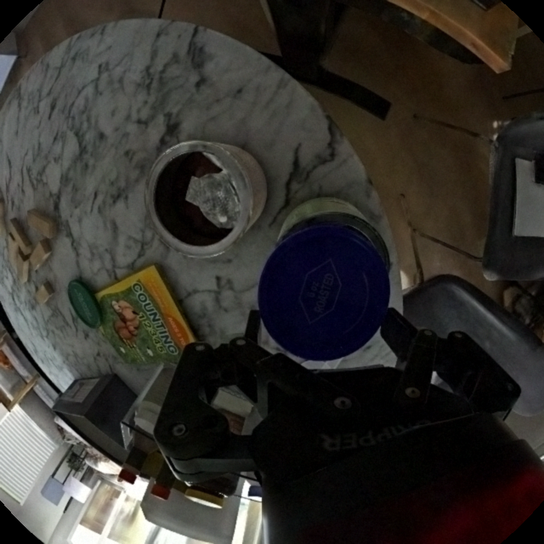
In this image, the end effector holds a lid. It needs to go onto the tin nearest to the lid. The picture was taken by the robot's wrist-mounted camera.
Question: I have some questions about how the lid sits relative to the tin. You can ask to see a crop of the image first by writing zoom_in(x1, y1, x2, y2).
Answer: zoom_in(180, 150, 450, 420)
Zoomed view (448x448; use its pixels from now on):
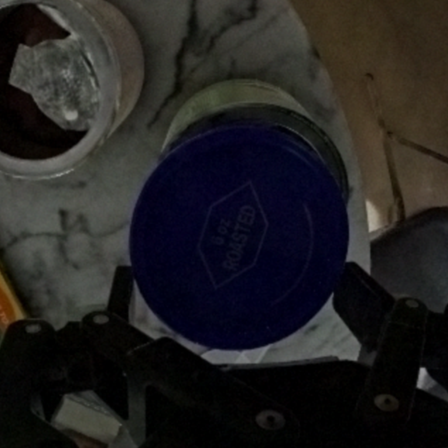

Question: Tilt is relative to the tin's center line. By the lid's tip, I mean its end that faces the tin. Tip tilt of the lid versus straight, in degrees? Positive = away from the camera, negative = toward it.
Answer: +19°

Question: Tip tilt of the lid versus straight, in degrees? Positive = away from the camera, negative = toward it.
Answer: +19°

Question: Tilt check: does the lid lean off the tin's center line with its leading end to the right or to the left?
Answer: Left

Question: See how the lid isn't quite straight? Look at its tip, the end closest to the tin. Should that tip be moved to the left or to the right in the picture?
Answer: Right

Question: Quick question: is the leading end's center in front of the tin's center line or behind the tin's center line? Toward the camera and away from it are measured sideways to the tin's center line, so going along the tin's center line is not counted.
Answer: Behind

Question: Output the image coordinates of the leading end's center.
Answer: (242, 240)

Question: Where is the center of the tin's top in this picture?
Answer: (250, 203)

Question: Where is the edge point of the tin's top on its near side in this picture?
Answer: (236, 102)

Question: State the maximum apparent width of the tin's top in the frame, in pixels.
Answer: 201

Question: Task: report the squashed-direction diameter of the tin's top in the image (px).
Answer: 182

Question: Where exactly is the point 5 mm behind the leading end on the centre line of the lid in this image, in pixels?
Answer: (246, 242)

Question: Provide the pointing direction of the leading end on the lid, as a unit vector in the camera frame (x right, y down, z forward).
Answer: [-0.04, -0.07, 1.00]

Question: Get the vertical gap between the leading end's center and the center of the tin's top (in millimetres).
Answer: 18.0

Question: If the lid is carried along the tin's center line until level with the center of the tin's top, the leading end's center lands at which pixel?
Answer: (240, 219)
